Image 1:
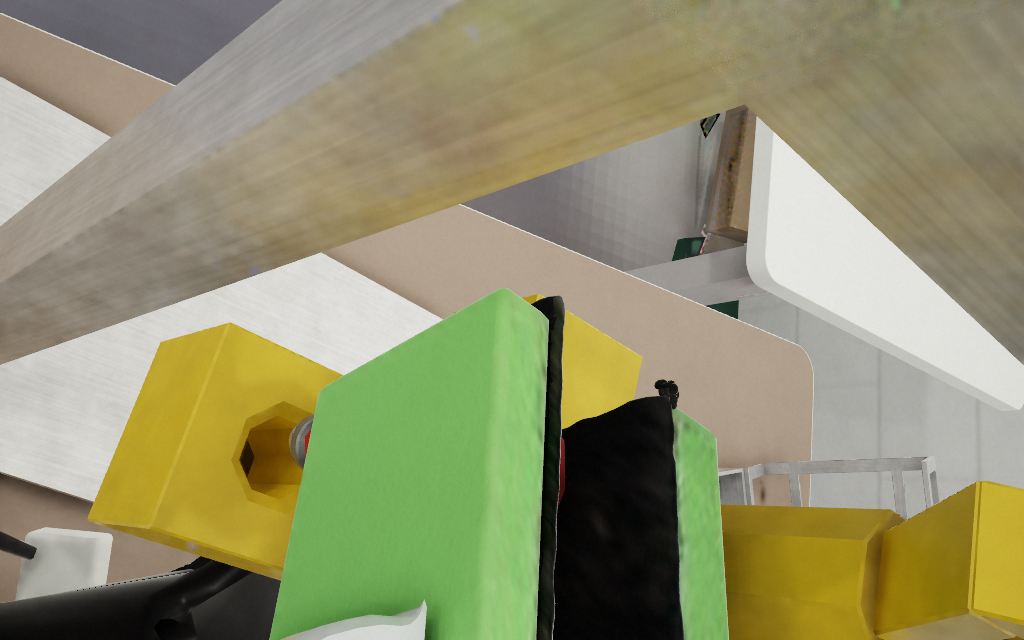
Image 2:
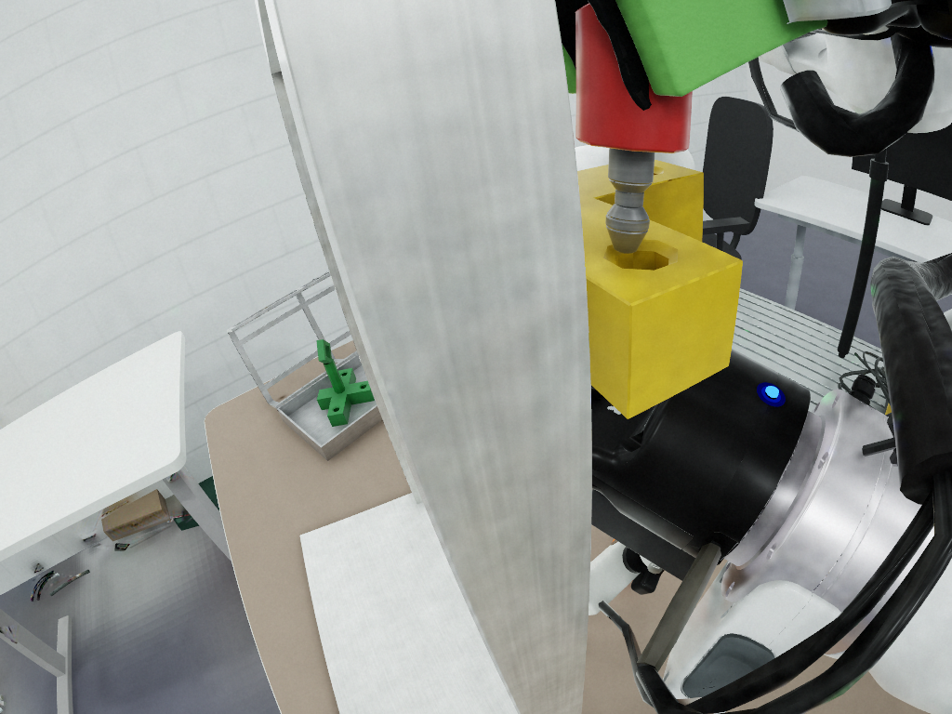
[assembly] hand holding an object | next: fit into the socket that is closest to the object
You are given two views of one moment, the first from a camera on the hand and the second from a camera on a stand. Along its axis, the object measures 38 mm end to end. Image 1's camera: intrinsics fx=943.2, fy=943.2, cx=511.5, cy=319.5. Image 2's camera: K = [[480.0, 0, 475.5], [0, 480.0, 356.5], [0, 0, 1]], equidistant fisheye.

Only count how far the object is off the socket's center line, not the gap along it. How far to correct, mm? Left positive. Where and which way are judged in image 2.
-3 mm
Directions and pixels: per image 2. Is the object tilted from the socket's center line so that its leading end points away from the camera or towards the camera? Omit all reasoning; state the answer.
towards
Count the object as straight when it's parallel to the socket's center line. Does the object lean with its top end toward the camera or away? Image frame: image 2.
away
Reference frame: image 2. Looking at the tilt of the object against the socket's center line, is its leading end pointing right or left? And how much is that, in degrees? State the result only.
left, 6°
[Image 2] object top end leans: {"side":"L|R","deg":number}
{"side":"R","deg":6}
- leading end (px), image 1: (303, 439)
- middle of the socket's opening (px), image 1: (284, 457)
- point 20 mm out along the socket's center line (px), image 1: (378, 454)
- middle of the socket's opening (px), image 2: (641, 253)
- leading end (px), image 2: (625, 250)
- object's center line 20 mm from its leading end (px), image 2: (633, 126)
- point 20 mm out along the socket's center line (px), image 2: (636, 131)
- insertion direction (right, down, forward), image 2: [0.17, 0.81, 0.56]
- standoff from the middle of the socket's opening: 1 mm
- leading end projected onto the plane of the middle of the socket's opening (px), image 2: (625, 255)
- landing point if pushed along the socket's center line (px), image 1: (299, 439)
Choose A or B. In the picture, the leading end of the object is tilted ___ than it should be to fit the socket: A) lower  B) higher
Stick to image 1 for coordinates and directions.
B
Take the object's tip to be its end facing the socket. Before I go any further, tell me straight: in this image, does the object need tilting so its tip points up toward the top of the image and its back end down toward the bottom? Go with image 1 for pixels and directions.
No
